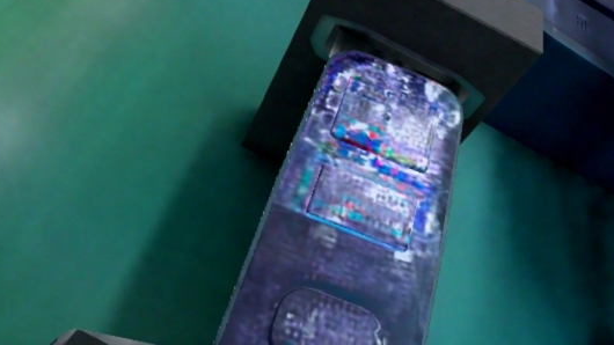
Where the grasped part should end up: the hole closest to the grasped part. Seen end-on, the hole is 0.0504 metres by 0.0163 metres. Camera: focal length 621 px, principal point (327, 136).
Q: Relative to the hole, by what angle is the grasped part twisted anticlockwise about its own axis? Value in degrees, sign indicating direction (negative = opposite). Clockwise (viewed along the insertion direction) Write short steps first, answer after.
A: Across its leading end, its midline runs from (348, 55) to (446, 94)
Matched to the hole, that would run from (350, 51) to (443, 98)
So it's rolled about 6° anticlockwise
Final answer: 6

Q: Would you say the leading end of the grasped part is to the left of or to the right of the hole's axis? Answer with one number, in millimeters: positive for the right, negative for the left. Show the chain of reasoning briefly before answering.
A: Leading end at (397, 75), hole at (396, 70)
Gap along the axis ≈ 2.5 mm
Pushed straight in, it lands at (398, 70)
Its miss has a component of 2.6 px to the right
Scale that way ≈ 3.02 px/mm
Offset = 2.6 / 3.02 = 0.9 mm
Final answer: 0.9

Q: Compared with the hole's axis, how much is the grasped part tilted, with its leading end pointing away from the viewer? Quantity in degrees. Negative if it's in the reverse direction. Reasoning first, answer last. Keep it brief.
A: If it were straight, the grasped part would be seen about 38° from end-on
It's seen about 43° from end-on
Its back end leans 43 - 38 = 5° away from the viewer, so its leading end points toward the viewer
Final answer: -5

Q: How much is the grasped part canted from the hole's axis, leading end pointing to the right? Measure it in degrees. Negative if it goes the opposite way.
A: 1

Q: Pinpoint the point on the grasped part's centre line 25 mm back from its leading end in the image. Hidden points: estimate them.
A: (382, 129)

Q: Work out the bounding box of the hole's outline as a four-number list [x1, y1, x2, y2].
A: [324, 24, 468, 112]

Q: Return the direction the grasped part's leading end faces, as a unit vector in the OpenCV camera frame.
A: [0.26, -0.73, 0.63]

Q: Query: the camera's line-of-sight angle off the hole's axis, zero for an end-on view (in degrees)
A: 38
